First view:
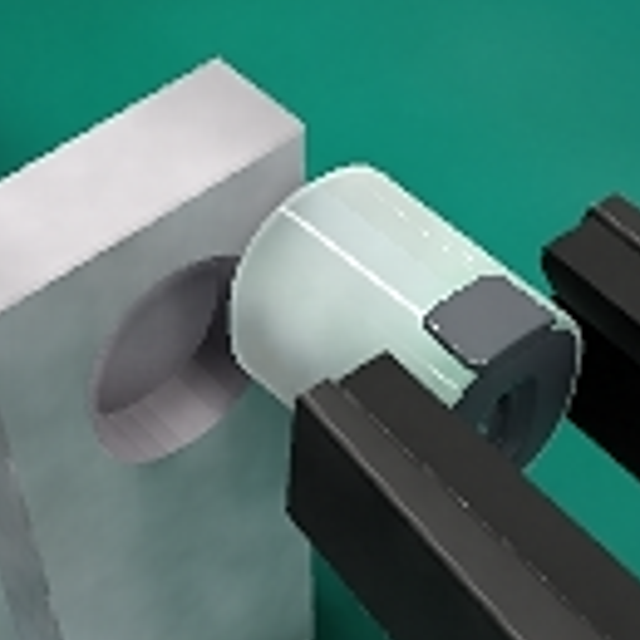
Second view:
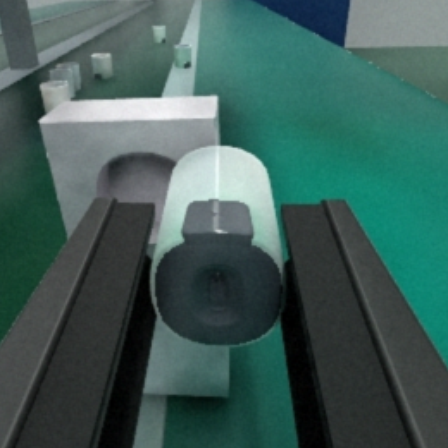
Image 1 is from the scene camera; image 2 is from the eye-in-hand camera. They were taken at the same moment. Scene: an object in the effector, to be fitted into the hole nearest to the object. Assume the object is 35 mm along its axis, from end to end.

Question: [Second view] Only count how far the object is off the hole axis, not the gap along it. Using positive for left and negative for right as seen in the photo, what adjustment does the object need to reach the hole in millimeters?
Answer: +19.8 mm

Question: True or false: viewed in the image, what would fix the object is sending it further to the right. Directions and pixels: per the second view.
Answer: False

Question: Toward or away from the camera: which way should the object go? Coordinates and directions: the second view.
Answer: Away from the camera

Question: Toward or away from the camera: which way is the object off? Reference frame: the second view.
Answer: Toward the camera
